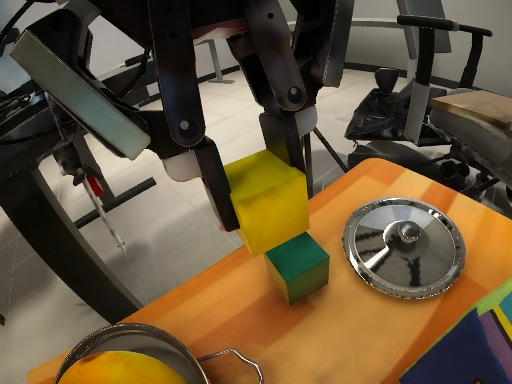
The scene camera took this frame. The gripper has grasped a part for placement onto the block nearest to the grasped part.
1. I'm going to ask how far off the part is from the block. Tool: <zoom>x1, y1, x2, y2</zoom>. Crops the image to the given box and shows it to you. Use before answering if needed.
<zoom>200, 130, 430, 360</zoom>
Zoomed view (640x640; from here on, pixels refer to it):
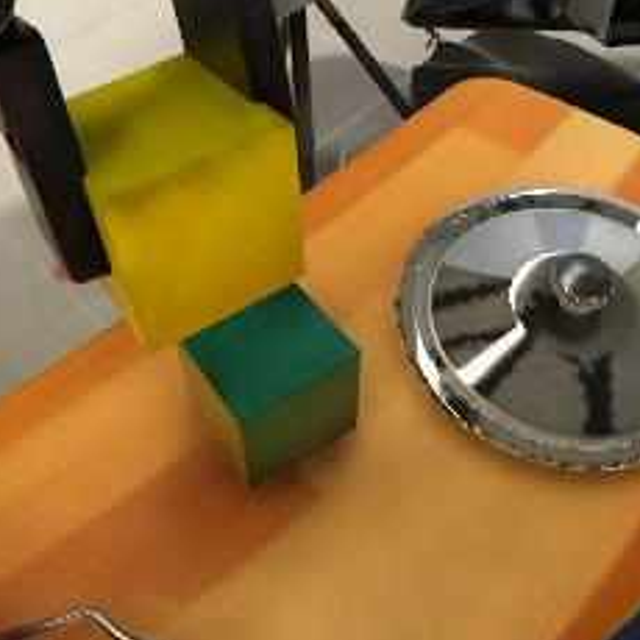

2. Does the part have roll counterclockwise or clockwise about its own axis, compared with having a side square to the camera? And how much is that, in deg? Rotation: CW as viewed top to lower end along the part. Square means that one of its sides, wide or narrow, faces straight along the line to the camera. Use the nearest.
19° counterclockwise

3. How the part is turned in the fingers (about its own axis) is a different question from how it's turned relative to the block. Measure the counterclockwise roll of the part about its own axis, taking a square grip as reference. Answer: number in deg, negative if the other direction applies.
1

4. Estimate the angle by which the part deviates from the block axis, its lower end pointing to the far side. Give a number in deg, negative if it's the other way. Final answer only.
-1

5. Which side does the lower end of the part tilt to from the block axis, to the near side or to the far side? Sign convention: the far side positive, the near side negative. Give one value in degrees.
-1

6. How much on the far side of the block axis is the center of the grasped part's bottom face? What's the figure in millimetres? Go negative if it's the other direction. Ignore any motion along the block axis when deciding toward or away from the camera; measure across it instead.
-6.2

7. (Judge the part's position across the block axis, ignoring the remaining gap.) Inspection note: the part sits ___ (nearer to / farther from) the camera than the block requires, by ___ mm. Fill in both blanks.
Nearer to, 6.2 mm
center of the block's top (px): x=264, y=339
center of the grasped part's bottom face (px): x=185, y=261
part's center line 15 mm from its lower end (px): x=170, y=192
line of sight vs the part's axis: 47°
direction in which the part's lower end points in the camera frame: [0.19, 0.80, 0.57]
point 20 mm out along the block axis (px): x=256, y=271
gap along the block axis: 31.5 mm
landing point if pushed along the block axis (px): x=208, y=372
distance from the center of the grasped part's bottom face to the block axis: 13.6 mm
